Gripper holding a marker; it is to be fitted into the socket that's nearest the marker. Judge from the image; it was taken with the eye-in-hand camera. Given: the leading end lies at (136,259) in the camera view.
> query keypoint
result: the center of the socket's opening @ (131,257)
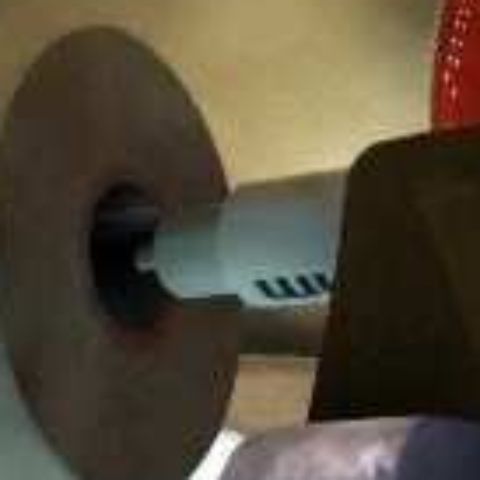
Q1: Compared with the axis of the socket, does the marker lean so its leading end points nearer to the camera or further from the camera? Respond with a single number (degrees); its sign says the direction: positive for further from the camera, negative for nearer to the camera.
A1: +13
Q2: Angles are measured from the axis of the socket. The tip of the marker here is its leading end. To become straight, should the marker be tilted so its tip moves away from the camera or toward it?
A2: It should be tilted so its tip moves toward the camera.
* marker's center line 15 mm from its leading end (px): (246,245)
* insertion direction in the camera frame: [-0.88, 0.19, 0.44]
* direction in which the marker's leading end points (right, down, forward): [-0.75, 0.20, 0.63]
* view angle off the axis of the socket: 58°
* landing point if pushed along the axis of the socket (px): (126,260)
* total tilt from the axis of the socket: 13°
